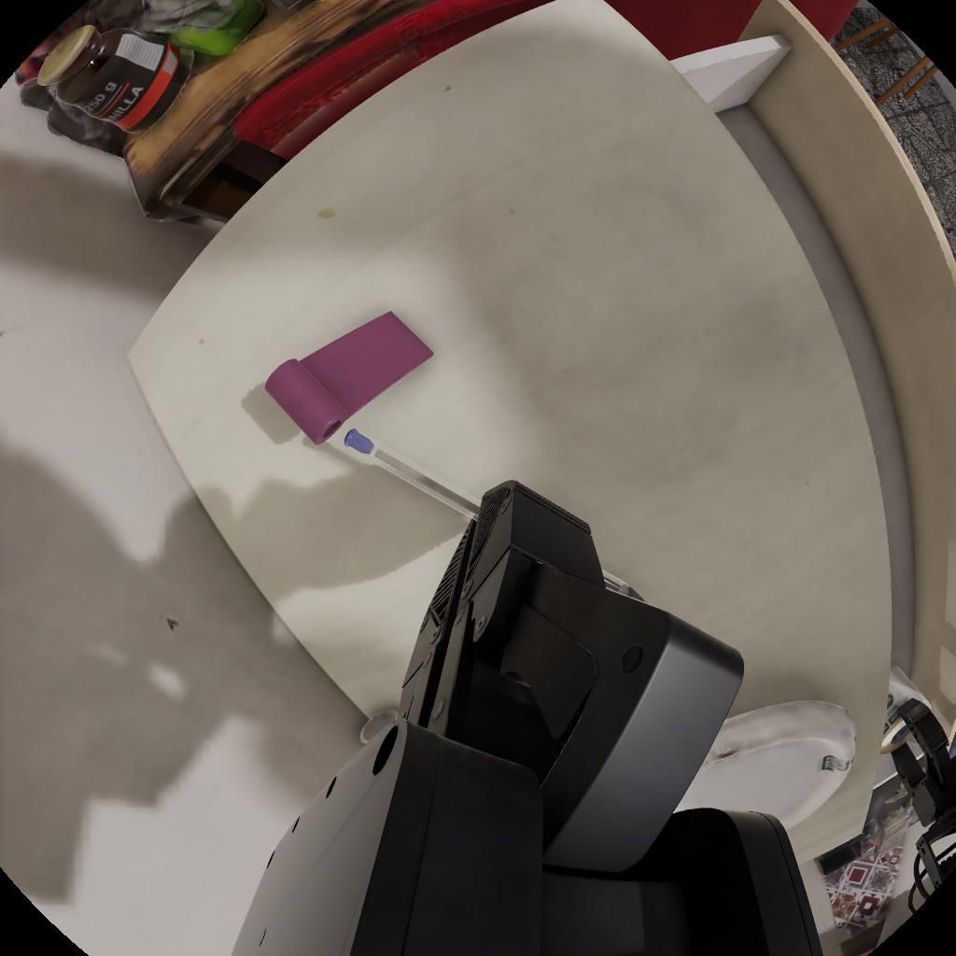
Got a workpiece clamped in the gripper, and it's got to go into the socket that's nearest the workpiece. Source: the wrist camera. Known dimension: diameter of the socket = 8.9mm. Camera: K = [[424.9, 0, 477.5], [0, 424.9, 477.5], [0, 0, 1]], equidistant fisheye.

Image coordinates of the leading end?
(347, 435)
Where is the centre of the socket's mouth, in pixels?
(331, 429)
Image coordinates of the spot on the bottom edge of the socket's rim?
(323, 437)
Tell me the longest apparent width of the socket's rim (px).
24 px
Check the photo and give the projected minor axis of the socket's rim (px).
5 px
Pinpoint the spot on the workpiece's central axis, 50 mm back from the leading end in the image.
(461, 501)
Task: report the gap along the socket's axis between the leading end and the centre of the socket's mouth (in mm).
4.6 mm
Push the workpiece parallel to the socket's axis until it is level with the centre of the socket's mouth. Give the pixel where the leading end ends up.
(339, 427)
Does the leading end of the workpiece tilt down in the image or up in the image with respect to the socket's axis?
down
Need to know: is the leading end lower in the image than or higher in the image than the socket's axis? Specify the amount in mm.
higher, 2.6 mm
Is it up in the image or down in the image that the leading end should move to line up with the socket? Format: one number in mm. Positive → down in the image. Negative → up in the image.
2.6
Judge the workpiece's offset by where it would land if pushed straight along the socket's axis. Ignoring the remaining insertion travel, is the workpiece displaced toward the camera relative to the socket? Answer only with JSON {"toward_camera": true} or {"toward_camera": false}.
{"toward_camera": false}
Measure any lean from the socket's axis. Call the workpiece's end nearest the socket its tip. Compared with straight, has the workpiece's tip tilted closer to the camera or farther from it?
Farther from the camera.
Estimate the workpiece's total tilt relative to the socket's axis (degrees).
15°
